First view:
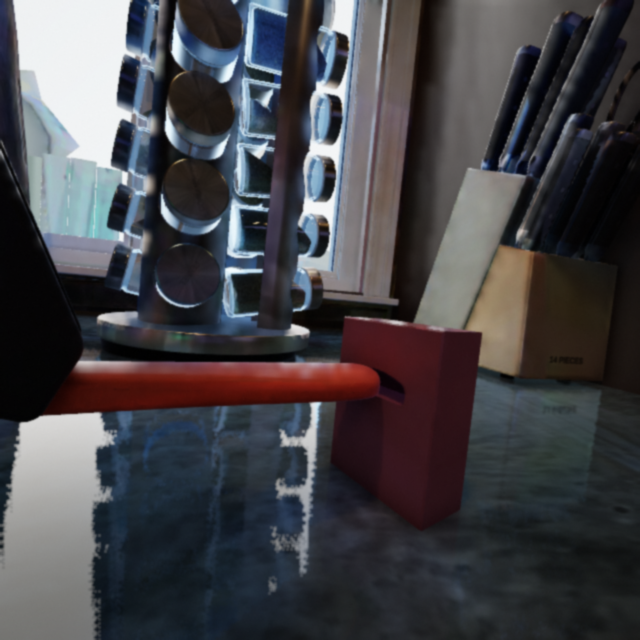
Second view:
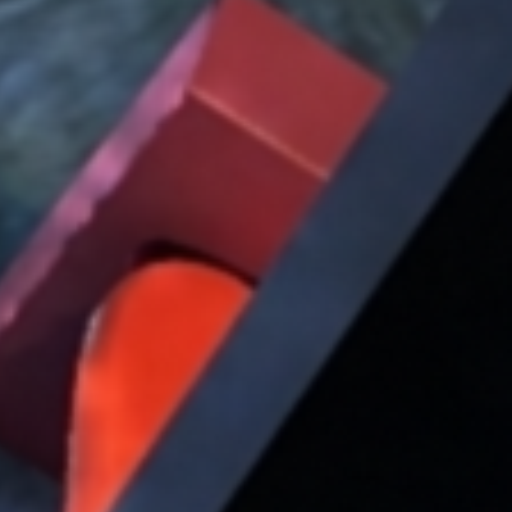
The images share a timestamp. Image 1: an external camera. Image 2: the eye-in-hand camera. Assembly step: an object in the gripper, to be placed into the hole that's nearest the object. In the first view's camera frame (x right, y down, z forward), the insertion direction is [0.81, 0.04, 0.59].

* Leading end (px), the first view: [366, 376]
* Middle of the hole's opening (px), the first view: [374, 381]
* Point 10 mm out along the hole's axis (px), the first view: [349, 384]
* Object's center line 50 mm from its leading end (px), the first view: [203, 382]
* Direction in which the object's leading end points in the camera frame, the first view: [0.76, 0.09, 0.65]
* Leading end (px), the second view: [219, 294]
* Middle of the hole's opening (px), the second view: [238, 306]
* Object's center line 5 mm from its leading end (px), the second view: [213, 326]
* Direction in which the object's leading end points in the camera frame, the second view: [0.14, -0.73, 0.67]
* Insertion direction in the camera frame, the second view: [0.23, -0.73, 0.65]
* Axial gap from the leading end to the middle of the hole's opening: 1 mm
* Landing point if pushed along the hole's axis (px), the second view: [222, 286]
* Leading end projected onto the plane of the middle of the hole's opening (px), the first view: [368, 376]
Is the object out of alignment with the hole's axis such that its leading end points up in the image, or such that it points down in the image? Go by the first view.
Down
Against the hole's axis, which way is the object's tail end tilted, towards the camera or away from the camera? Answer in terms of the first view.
Towards
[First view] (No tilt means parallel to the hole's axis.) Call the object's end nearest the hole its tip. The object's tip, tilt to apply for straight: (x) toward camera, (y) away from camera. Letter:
x
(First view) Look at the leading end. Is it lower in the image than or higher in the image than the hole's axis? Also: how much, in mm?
Higher, 2 mm
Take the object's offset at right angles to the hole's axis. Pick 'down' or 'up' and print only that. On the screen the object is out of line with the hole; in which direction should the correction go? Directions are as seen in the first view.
down
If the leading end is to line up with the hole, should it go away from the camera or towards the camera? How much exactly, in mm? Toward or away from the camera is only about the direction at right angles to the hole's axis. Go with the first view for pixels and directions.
Towards, 2 mm
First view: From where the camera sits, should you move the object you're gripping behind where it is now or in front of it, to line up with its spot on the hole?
In front
